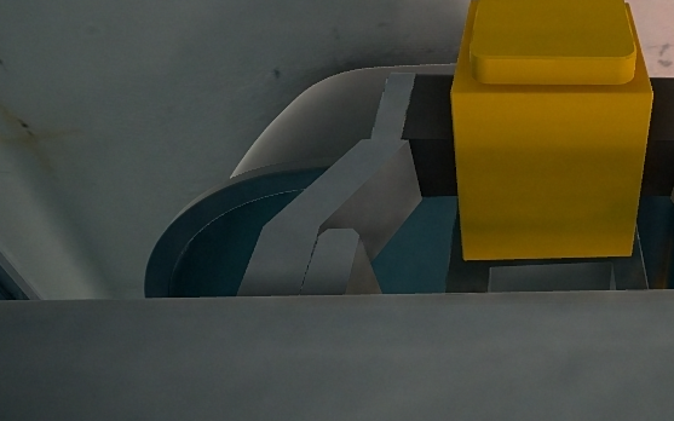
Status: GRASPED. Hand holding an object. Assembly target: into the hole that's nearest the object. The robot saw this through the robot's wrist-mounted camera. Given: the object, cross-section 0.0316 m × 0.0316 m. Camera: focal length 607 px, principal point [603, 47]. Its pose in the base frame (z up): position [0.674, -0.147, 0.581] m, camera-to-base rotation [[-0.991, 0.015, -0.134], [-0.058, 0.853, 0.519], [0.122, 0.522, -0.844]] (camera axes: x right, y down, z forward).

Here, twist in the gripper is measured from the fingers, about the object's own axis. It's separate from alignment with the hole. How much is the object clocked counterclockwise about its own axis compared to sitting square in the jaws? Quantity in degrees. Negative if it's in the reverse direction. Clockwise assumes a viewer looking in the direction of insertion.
+1
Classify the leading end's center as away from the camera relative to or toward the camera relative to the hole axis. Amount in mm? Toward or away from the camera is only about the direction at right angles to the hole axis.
away, 0.4 mm
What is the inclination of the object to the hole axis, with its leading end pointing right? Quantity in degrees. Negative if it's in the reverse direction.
-1
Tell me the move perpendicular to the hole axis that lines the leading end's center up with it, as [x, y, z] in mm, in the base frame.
[-1.8, 0.0, 0.5]
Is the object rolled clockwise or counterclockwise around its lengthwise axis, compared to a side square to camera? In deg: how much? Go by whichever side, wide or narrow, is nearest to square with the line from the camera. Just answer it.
counterclockwise, 2°
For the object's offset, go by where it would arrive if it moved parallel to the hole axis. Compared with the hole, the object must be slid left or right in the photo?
Right
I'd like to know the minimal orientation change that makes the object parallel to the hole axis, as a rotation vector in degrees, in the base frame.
[0, 0, 1]
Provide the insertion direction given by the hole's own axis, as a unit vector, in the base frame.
[0.00, 1.00, 0.00]
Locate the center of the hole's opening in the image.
[553, 319]
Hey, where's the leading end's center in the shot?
[547, 196]
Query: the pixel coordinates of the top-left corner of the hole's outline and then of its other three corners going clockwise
[489, 267], [612, 261], [628, 381], [480, 391]
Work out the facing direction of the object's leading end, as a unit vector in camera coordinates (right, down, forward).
[-0.07, 0.85, 0.52]
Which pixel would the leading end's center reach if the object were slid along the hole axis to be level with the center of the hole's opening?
[546, 318]
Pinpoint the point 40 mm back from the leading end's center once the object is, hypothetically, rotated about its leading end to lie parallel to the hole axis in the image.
[550, 32]
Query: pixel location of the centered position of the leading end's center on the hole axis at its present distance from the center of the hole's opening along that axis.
[556, 198]
